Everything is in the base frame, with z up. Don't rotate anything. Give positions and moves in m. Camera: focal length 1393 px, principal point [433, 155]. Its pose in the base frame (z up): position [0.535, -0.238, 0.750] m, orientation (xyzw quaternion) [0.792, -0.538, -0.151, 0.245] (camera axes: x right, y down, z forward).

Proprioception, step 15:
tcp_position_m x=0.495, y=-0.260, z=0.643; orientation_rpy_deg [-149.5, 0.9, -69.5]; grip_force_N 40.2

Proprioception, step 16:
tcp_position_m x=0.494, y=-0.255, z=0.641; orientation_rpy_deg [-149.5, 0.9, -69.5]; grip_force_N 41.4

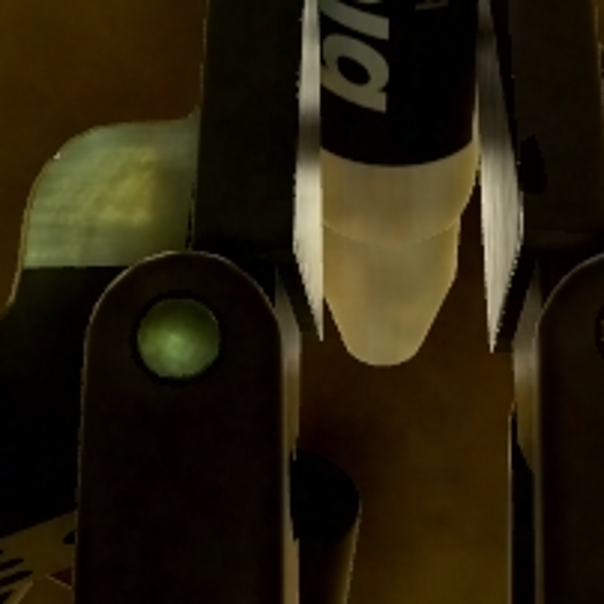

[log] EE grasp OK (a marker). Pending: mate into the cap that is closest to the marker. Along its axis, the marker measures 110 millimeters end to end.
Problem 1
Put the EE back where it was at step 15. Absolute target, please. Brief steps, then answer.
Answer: Now at x=0.494, y=-0.255, z=0.641
Move by x=0.001, y=-0.005, z=0.002
x: 0.494 + 0.001 = 0.495
y: -0.255 - 0.005 = -0.260
z: 0.641 + 0.002 = 0.643
So: x=0.495, y=-0.260, z=0.643

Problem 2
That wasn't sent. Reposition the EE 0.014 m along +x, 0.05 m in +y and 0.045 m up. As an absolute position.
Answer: x=0.508, y=-0.205, z=0.686

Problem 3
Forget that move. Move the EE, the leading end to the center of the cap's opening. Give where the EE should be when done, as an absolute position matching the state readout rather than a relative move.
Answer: x=0.469, y=-0.254, z=0.641
